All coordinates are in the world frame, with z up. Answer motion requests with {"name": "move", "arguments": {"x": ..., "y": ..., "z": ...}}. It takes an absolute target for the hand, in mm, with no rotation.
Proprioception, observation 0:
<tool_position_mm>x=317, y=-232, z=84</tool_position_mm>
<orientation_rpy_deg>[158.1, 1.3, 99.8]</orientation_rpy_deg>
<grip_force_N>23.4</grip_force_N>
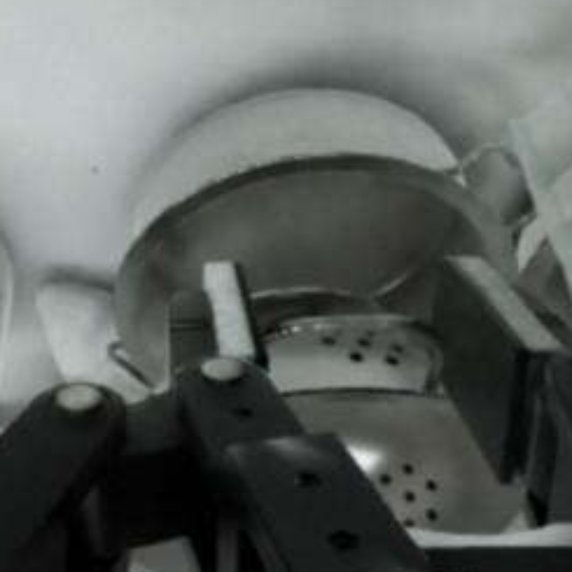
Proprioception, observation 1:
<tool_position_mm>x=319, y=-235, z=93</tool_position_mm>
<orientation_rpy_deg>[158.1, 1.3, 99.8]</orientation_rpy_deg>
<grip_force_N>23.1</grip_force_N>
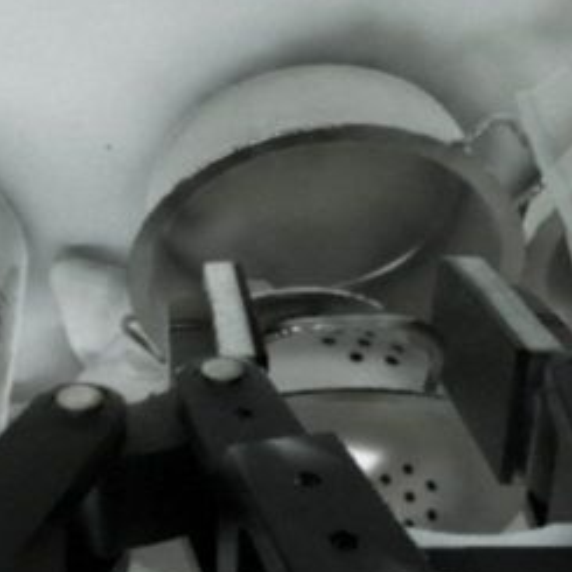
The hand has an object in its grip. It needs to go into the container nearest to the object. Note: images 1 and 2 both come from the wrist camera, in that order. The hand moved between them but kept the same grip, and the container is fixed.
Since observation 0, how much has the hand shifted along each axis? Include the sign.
x=2, y=-3, z=9
